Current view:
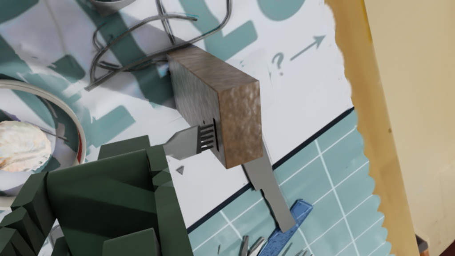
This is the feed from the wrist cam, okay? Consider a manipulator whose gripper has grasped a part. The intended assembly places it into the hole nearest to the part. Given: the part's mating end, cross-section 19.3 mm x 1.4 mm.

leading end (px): [213, 135]
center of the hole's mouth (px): [216, 135]
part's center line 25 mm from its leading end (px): [171, 148]
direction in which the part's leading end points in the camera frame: [0.90, -0.27, 0.35]

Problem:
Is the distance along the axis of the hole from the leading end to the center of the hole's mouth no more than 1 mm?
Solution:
yes
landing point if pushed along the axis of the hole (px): [214, 135]

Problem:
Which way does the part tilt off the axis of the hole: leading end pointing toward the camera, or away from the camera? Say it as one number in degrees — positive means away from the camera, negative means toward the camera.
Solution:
1

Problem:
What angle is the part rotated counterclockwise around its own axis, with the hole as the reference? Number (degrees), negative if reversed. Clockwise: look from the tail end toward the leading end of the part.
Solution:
-8

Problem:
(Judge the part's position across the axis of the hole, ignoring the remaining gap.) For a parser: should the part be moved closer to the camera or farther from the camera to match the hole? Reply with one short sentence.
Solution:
It should be moved closer to the camera.

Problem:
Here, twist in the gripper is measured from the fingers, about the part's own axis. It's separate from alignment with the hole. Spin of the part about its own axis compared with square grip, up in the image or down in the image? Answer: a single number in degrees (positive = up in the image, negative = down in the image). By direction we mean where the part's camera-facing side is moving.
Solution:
-14
